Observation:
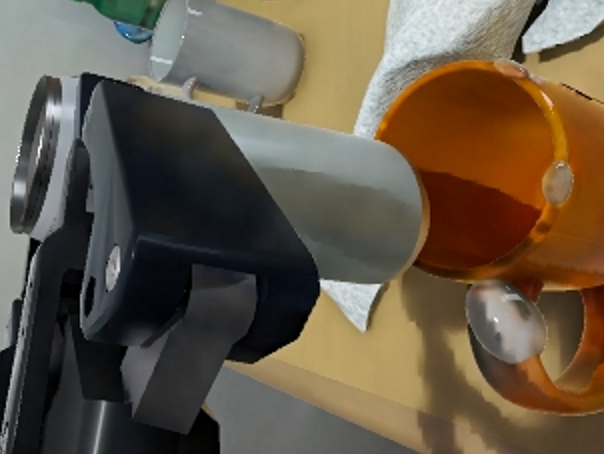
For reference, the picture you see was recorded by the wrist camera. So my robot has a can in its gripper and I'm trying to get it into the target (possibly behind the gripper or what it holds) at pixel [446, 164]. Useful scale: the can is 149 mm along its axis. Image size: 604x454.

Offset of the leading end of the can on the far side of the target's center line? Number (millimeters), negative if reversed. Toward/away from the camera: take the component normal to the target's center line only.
+15.4

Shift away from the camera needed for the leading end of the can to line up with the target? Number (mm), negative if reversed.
-15.4

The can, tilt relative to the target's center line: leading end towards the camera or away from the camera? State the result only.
Away

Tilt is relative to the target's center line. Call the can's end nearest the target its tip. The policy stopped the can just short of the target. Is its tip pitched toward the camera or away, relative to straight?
Its tip is pitched away from the camera.

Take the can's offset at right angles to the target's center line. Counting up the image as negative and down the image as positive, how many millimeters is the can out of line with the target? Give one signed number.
+24.6 mm

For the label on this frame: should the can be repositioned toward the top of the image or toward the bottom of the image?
Top

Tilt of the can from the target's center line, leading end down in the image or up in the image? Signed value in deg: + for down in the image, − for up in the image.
-1

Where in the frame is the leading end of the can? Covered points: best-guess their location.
[383, 213]

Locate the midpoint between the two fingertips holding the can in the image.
[84, 147]

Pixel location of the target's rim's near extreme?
[553, 181]

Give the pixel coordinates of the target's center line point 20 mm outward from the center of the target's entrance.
[405, 154]

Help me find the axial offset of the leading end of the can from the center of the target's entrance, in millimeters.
11.1 mm

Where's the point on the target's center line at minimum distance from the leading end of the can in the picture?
[424, 159]

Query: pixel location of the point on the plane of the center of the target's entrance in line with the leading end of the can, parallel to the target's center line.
[404, 217]

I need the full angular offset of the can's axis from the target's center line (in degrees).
2 degrees
